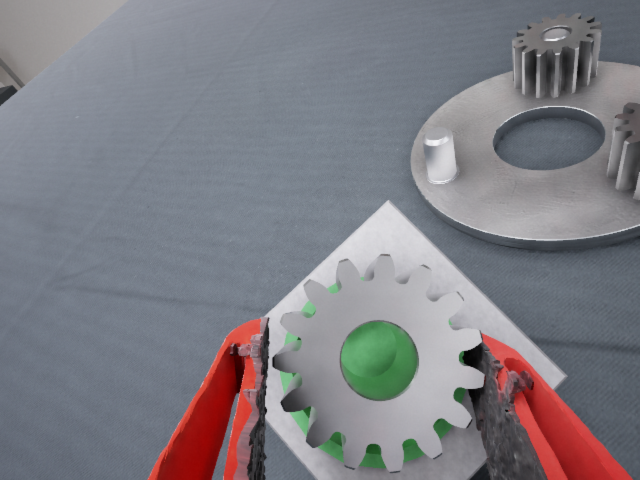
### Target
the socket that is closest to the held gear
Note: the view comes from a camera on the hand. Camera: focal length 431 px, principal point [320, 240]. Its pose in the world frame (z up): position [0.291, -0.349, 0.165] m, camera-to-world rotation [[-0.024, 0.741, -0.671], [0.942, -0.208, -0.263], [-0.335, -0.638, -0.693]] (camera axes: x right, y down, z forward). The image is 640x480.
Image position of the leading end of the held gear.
[367, 347]
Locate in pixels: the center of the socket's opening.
[372, 368]
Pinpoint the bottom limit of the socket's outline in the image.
[374, 455]
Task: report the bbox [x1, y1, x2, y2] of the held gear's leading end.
[285, 264, 450, 433]
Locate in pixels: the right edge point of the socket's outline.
[454, 368]
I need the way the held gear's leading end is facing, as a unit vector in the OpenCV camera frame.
[0.02, 0.15, 0.99]
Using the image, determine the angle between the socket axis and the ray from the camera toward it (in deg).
8°
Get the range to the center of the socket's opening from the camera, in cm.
12.4 cm
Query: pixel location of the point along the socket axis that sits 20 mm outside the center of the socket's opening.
[379, 378]
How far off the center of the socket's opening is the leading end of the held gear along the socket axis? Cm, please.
Unclear from nearly end-on: about 0.00 to 1.40 cm. A look from the side would settle it.
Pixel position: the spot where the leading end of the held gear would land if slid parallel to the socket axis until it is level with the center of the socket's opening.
[365, 344]
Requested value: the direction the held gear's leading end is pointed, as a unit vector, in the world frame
[-0.56, -0.27, -0.78]
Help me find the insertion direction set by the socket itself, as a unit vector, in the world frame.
[-0.53, -0.26, -0.81]
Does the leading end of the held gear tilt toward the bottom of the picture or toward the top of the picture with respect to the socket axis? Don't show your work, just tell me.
Up
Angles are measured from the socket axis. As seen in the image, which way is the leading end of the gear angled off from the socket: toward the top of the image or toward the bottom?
top
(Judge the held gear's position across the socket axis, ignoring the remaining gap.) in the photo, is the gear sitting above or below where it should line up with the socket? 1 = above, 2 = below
1
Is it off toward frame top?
Yes
